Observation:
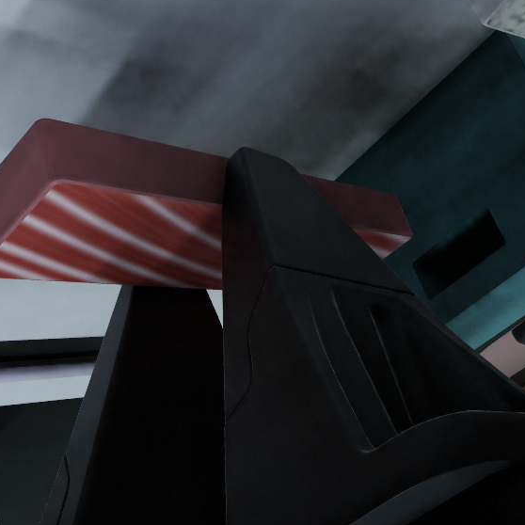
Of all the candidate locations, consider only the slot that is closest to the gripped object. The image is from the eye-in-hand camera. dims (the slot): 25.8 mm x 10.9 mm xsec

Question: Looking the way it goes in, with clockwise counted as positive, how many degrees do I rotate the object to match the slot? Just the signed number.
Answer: -2

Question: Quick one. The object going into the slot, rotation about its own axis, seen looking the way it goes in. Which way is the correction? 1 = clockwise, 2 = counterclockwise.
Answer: 2

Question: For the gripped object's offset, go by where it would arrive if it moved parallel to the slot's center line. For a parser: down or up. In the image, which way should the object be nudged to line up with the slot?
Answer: up

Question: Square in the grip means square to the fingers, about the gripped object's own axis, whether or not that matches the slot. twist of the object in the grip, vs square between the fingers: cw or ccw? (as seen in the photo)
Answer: cw

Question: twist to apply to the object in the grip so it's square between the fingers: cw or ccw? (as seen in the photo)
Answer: ccw

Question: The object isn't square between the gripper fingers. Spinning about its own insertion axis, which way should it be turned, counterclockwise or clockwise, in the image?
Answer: counterclockwise
